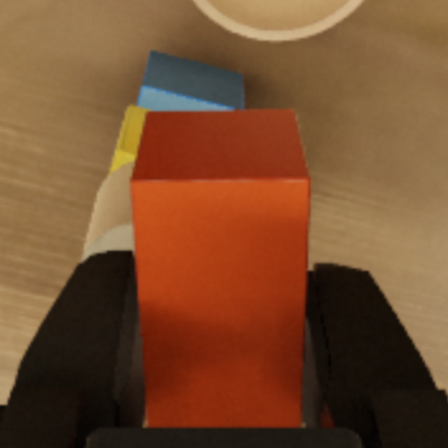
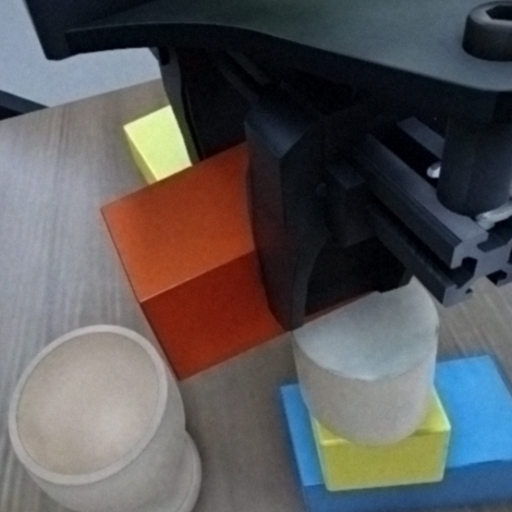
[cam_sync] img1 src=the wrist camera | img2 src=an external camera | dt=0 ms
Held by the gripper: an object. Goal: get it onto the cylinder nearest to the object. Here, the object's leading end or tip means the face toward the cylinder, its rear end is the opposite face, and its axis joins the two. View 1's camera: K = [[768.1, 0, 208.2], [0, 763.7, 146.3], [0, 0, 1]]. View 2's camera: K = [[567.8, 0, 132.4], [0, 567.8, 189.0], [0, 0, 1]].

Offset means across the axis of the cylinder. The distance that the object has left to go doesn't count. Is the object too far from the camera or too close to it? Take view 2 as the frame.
Too far from the camera, by 10.6 mm.
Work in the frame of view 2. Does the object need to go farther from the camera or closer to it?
Closer to the camera, by 10.6 mm.
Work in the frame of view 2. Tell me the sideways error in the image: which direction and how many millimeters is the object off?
Left, 16.7 mm
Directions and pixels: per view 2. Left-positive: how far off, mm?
16.7 mm
